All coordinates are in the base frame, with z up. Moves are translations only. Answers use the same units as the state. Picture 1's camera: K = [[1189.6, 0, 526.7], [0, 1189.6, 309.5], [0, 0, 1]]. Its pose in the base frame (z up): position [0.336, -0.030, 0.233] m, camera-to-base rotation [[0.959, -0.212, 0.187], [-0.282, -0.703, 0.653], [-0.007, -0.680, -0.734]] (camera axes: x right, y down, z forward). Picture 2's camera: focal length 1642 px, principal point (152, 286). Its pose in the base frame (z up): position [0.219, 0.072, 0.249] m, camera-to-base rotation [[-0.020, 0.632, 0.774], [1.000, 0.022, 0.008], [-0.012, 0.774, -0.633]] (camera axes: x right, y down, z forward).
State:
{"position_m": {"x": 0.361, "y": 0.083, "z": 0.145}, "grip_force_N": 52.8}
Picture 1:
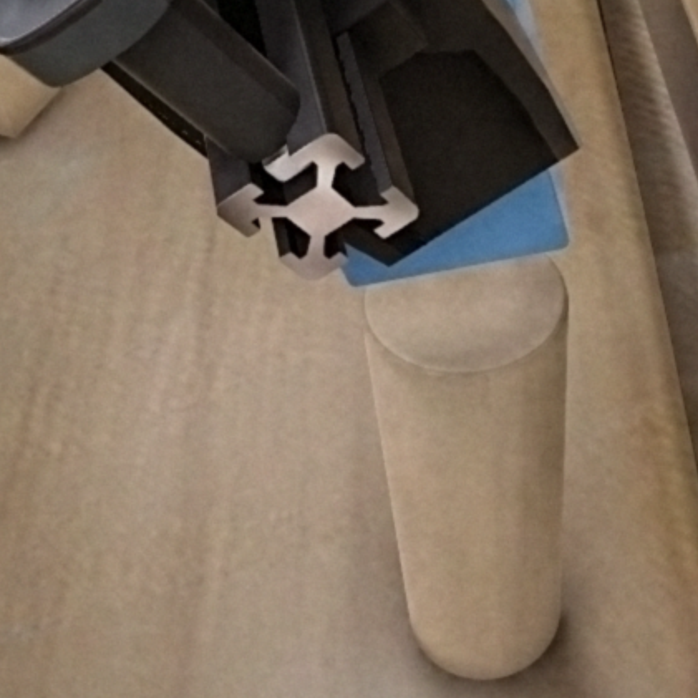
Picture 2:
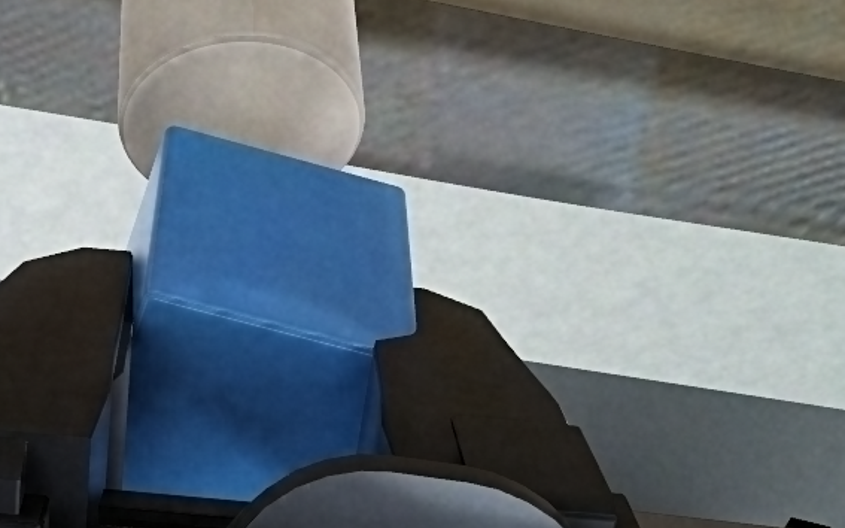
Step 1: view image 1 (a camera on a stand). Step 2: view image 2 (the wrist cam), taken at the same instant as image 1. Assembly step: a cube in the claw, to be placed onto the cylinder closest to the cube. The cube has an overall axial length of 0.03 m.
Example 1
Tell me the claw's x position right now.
0.361
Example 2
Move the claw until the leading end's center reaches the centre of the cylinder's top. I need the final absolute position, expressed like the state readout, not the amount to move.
{"x": 0.361, "y": 0.083, "z": 0.125}
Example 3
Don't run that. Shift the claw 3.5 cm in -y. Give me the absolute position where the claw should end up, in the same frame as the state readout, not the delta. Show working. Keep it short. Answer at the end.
Now at {"x": 0.361, "y": 0.083, "z": 0.145}
Move by {"x": 0.000, "y": -0.035, "z": 0.000}
x: 0.361 + 0.000 = 0.361
y: 0.083 - 0.035 = 0.048
z: 0.145 + 0.000 = 0.145
Answer: {"x": 0.361, "y": 0.048, "z": 0.145}
